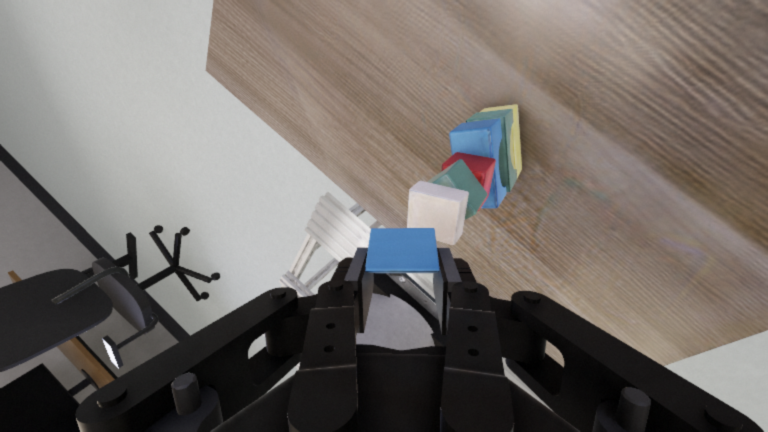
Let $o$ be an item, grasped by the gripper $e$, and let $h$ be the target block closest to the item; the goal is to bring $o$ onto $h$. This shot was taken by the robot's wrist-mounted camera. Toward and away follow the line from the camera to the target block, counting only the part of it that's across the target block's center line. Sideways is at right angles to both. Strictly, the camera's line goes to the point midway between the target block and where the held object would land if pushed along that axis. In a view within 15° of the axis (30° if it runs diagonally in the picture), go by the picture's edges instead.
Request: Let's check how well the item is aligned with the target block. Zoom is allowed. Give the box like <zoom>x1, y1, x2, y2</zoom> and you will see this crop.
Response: <zoom>320, 130, 510, 320</zoom>
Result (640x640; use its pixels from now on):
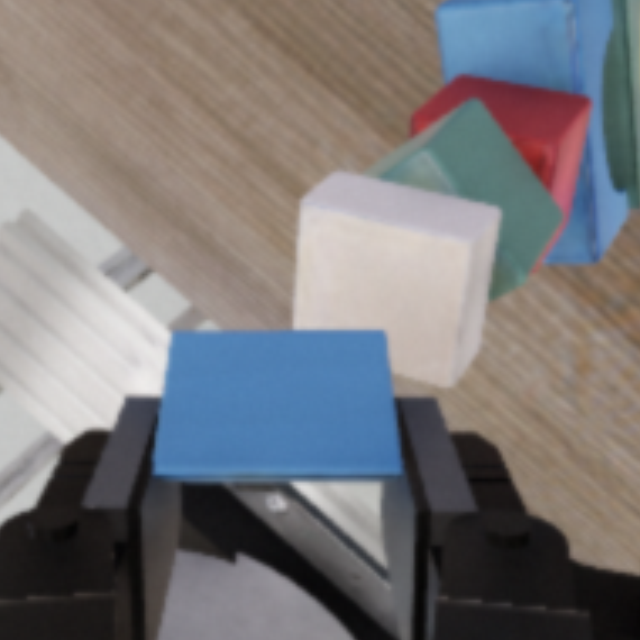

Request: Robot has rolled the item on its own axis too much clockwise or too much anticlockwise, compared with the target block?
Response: anticlockwise

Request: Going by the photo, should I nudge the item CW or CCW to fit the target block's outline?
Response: Nudge it 2° CW.

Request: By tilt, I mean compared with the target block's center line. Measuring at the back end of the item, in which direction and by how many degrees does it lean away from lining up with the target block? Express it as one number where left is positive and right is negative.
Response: -24°

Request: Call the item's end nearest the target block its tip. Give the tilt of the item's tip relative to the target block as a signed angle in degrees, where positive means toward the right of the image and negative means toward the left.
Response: -24°

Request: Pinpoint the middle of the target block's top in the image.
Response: (375, 296)

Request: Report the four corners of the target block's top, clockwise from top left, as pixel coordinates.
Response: (297, 198), (474, 241), (452, 393), (289, 344)

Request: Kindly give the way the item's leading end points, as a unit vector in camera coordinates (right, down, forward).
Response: [0.06, -0.56, 0.83]

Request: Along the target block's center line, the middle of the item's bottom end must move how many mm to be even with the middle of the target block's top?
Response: 36.2 mm

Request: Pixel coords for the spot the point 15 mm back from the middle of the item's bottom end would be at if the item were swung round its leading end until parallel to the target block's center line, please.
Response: (230, 461)

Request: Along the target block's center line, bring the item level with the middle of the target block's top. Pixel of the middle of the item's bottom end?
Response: (375, 295)

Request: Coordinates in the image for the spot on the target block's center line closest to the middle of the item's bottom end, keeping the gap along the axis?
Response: (279, 405)

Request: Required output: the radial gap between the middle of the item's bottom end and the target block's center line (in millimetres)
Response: 0.3
